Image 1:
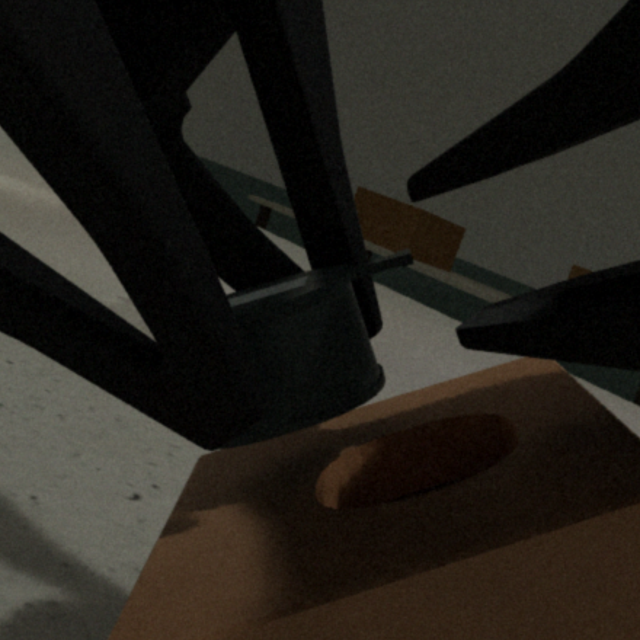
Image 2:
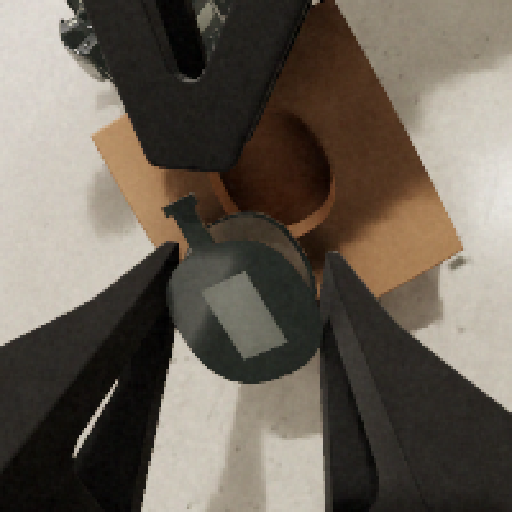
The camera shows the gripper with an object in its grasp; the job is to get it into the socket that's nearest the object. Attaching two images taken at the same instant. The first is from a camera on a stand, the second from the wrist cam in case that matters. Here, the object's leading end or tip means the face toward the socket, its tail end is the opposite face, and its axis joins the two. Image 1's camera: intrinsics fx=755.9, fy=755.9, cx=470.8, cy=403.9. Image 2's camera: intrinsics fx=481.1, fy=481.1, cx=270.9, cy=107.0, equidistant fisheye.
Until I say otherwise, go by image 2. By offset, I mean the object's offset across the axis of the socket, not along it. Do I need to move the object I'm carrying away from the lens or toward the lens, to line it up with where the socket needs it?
I need to move it toward the lens.
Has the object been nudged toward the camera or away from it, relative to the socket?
Away from it
